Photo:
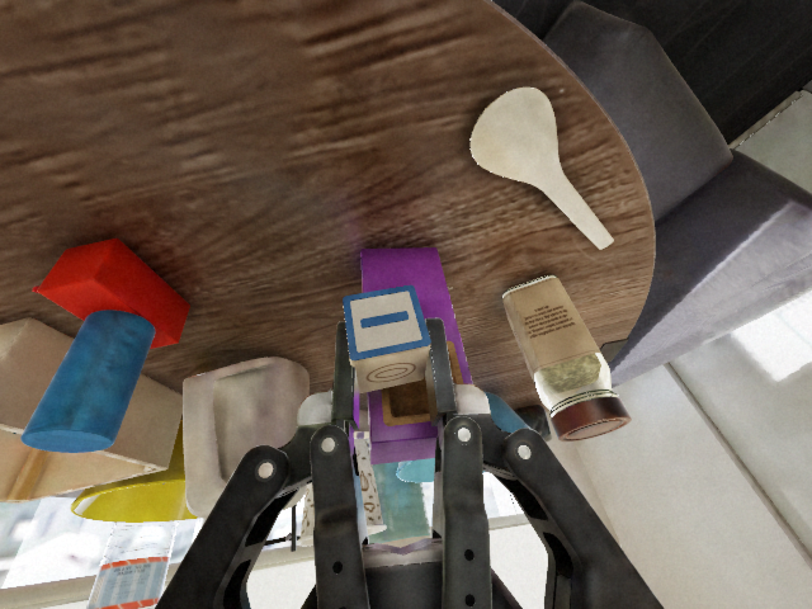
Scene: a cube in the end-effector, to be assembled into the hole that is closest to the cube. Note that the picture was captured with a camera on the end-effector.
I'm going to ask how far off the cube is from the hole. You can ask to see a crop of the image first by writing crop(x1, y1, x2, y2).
crop(280, 310, 510, 540)
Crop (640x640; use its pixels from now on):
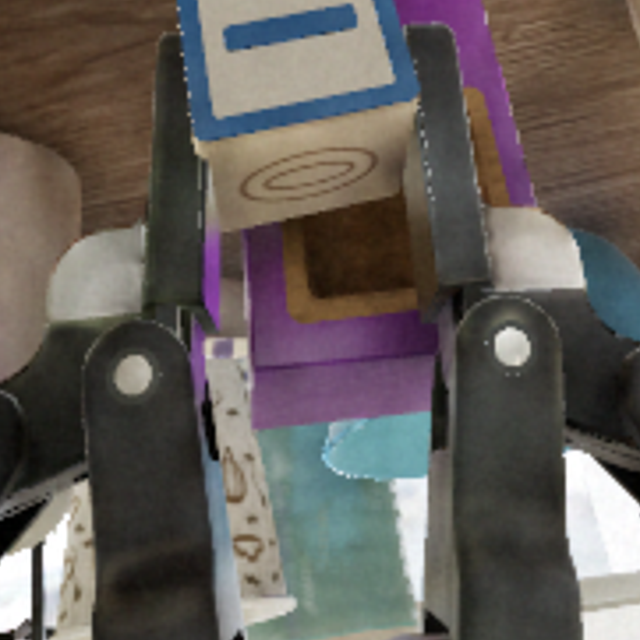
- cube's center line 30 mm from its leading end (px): (284, 23)
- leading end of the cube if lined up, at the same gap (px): (397, 183)
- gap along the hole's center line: 0.35 cm
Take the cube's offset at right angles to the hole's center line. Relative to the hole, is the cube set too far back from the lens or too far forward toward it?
Too far back from the lens, 5.4 mm.
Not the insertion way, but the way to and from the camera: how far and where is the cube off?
5.4 mm too far from the camera
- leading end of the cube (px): (291, 134)
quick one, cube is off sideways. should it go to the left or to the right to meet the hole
to the right
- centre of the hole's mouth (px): (394, 193)
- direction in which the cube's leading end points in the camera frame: [-0.02, 0.63, 0.77]
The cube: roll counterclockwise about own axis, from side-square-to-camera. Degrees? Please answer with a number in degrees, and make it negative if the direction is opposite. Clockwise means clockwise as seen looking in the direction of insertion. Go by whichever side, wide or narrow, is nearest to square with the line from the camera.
7
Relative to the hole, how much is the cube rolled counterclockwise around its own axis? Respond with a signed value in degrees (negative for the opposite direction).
5
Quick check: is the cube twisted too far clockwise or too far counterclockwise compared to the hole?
counterclockwise
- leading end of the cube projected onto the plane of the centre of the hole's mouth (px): (291, 145)
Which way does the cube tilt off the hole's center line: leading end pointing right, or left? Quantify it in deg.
right, 4°
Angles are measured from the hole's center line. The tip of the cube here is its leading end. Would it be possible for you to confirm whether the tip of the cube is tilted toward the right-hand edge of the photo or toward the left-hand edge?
It is tilted toward the right-hand edge.
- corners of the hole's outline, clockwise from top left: (291, 113), (467, 103), (509, 281), (308, 299)
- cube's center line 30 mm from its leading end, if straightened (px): (300, 23)
